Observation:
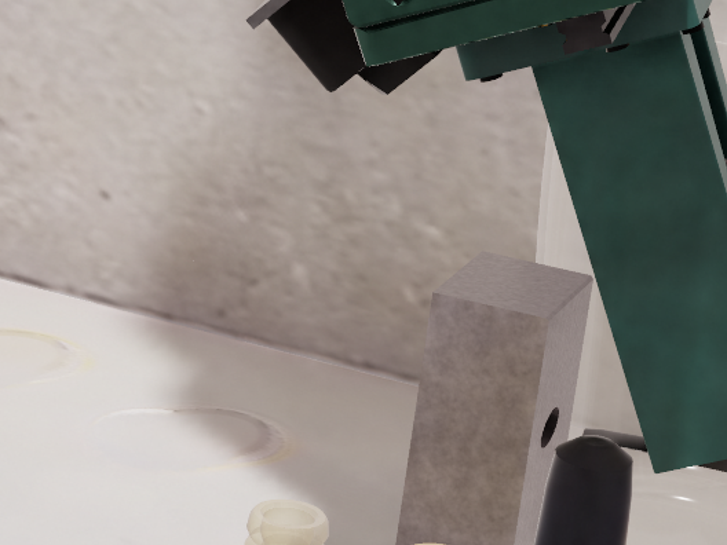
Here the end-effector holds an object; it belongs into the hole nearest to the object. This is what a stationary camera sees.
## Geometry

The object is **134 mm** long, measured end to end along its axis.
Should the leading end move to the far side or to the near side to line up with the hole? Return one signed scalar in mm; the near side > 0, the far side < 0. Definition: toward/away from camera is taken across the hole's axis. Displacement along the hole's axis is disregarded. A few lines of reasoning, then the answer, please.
Leading end at (583, 432), hole at (549, 427)
Gap along the axis ≈ 6.8 mm
Pushed straight in, it lands at (544, 423)
Its miss has a component of 5.9 px to the near side
Scale that way ≈ 1.25 px/mm
Offset = 5.9 / 1.25 = 4.7 mm
So: -4.7
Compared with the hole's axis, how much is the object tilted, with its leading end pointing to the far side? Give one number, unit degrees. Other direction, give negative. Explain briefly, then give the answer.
If it were straight, the object would be seen about 79° from end-on
It's seen about 85° from end-on
Its back end leans 85 - 79 = 6° to the far side, so its leading end points to the near side
So: -6
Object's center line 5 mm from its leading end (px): (613, 438)
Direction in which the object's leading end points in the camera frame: [-0.97, -0.18, 0.13]
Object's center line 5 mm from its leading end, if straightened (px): (612, 439)
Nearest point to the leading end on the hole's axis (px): (588, 436)
